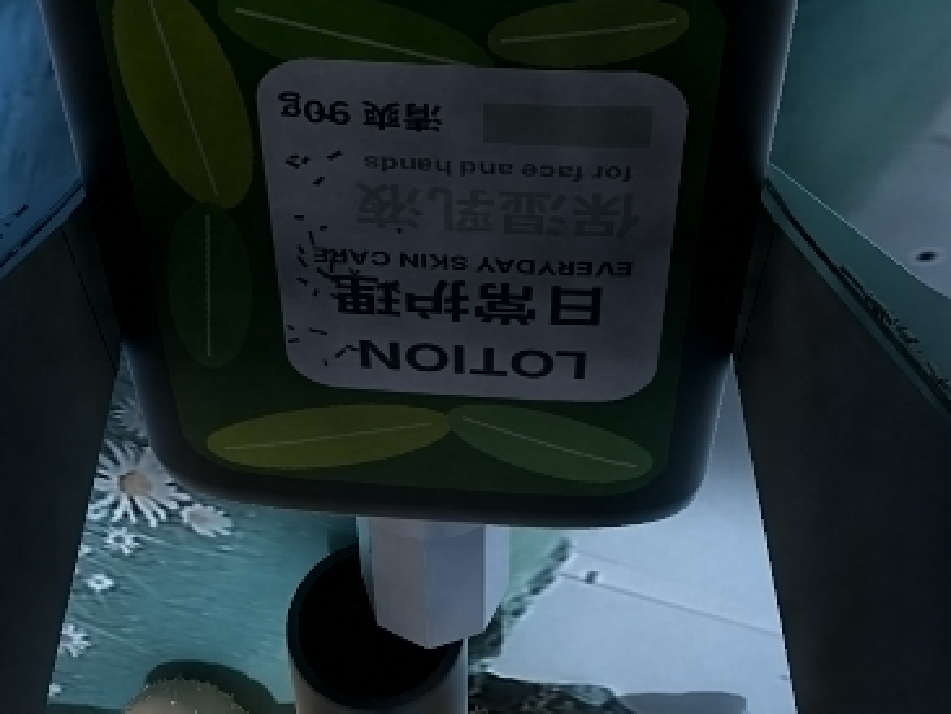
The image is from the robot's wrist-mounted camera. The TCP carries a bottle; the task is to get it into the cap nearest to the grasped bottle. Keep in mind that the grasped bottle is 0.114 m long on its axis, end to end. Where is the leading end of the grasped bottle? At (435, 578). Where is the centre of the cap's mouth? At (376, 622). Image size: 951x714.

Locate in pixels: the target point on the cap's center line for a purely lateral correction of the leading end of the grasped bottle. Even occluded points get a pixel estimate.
(372, 579)
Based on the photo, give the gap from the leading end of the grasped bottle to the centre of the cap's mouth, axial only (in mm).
9.4 mm
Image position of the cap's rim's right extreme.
(454, 616)
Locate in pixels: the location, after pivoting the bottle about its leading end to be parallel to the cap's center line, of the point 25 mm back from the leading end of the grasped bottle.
(431, 449)
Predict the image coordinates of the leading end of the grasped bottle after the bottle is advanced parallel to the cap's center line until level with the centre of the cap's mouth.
(436, 620)
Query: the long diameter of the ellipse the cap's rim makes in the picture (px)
157 px
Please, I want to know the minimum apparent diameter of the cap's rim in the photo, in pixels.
146 px
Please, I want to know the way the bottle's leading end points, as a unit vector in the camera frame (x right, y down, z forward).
[0.01, 0.77, 0.64]
